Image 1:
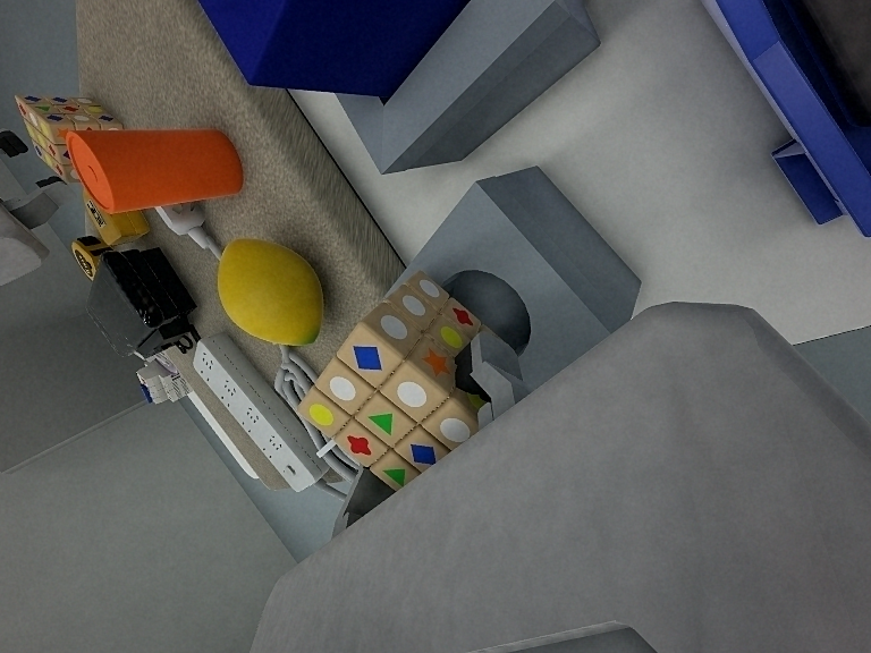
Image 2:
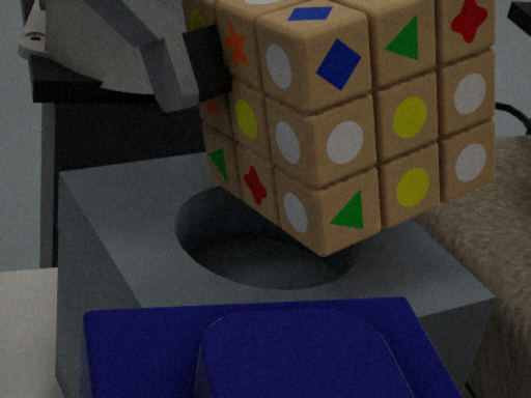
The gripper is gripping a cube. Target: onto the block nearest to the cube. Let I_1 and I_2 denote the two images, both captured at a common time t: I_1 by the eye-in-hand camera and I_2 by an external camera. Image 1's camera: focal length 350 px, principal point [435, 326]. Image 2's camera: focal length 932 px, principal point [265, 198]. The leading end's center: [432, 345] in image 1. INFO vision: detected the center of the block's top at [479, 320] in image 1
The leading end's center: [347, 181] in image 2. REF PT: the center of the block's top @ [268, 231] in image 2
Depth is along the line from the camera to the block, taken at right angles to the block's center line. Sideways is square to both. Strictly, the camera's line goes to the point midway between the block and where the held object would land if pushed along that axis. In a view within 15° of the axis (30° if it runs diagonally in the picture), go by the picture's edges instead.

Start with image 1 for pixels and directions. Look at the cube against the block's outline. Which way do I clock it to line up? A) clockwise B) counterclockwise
A
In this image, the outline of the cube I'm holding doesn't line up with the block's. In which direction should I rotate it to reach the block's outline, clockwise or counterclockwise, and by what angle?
Clockwise, 4°.
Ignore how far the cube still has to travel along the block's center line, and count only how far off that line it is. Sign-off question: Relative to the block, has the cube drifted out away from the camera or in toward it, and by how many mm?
Out away from the camera, 19 mm
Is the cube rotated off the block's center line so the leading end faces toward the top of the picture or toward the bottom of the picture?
up
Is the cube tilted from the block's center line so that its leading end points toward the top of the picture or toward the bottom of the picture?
up
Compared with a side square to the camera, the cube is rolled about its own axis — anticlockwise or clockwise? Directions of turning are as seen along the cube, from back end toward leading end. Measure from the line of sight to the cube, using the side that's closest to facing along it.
clockwise
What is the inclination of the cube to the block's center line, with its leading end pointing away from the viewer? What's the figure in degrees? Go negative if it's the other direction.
11
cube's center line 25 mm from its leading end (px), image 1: [414, 373]
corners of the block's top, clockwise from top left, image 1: [475, 180], [624, 349], [481, 420], [379, 301]
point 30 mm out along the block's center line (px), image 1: [448, 349]
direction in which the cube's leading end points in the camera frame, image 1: [0.30, -0.44, 0.85]
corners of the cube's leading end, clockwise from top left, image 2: [208, 180], [367, 120], [497, 183], [321, 261]
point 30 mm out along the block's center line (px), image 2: [283, 138]
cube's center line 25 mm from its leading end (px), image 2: [340, 98]
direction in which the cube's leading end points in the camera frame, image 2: [0.11, 0.87, 0.48]
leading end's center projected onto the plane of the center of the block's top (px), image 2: [336, 232]
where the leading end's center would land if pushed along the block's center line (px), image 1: [449, 330]
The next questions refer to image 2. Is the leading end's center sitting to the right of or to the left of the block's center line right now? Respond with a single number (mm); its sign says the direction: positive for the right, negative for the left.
19
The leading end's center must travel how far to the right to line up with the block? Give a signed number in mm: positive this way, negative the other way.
-19
